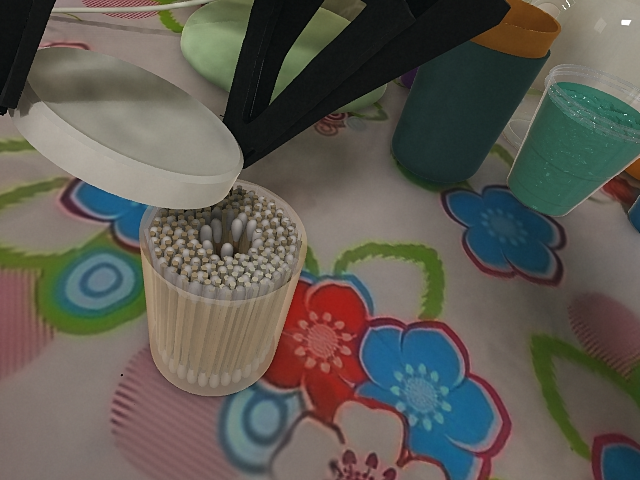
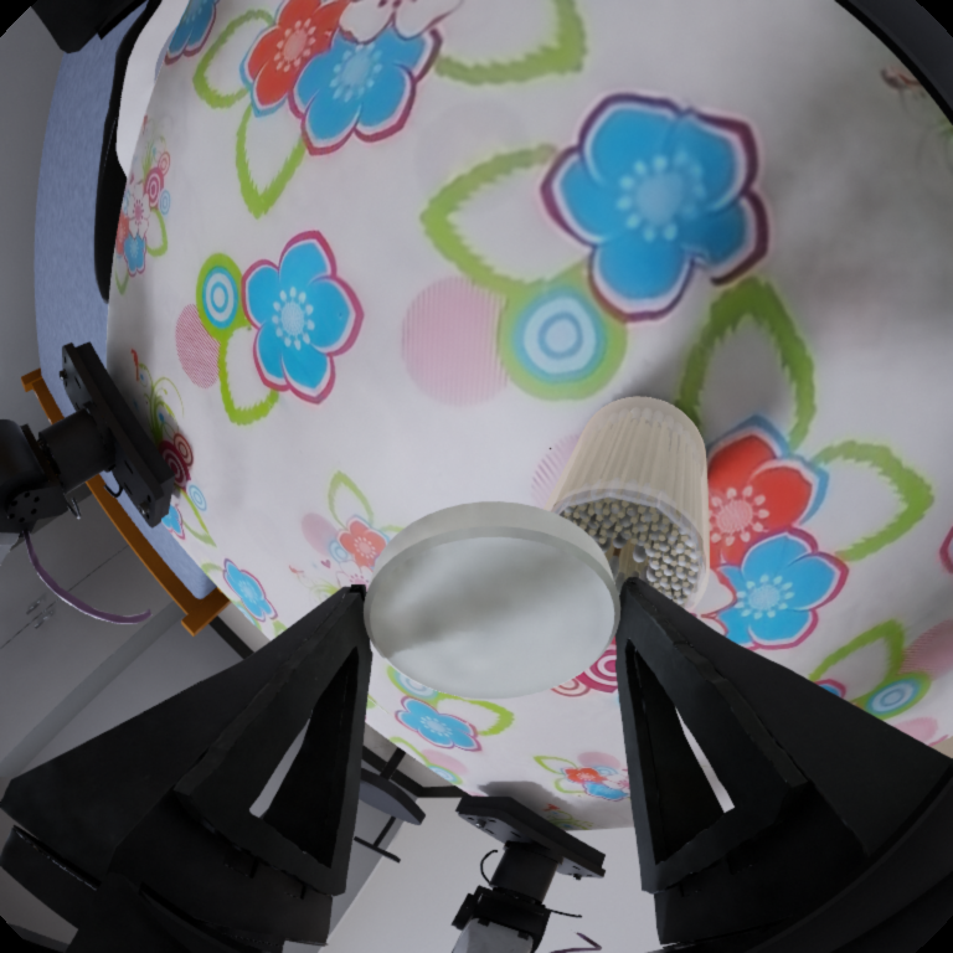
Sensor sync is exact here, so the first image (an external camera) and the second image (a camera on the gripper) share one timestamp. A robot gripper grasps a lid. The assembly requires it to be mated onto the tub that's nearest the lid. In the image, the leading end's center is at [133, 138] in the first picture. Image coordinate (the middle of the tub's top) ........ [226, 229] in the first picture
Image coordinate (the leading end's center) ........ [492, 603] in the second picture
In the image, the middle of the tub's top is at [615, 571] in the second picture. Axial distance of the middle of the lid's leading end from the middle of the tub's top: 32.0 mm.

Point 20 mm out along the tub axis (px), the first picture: [231, 183]
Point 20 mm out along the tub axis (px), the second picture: [601, 621]
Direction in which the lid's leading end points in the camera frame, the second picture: [0.01, -0.49, 0.87]
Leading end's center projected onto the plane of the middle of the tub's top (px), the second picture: [536, 525]
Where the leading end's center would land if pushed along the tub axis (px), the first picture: [141, 224]

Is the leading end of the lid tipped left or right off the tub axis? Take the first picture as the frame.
Left

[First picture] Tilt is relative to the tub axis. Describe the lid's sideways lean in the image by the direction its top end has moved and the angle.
Right, 22°

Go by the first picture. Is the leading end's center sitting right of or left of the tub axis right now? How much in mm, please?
Left, 26 mm

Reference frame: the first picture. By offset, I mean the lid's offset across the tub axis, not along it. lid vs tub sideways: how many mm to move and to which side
26 mm, right

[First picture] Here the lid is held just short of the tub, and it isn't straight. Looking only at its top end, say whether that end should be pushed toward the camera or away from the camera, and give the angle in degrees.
Toward the camera, 8°

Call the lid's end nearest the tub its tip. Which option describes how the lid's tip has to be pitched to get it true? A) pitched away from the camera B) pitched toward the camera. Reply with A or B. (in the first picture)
A

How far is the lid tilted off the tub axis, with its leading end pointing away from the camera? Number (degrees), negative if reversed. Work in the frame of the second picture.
+5
